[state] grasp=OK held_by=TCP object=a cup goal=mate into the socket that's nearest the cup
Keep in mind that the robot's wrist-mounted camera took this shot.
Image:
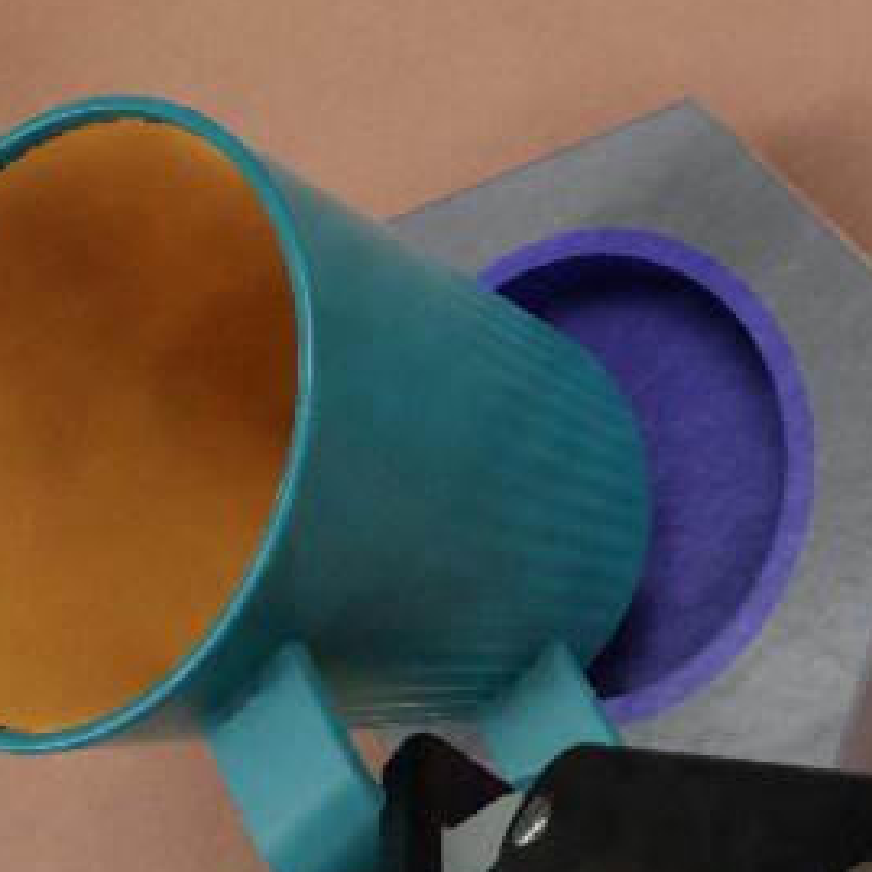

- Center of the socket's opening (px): (573, 472)
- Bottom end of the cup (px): (474, 515)
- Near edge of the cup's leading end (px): (646, 568)
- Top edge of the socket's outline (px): (633, 256)
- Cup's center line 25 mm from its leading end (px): (390, 495)
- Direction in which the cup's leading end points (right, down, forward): [0.53, 0.21, 0.82]
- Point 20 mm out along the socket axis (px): (510, 451)
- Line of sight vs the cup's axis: 33°
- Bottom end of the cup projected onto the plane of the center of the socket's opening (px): (474, 516)

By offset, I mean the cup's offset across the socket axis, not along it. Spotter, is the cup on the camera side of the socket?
No

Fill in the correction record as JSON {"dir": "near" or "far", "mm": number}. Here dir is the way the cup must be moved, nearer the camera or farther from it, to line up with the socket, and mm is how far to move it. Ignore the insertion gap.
{"dir": "near", "mm": 16}
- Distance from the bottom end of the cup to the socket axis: 20 mm
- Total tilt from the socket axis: 0°
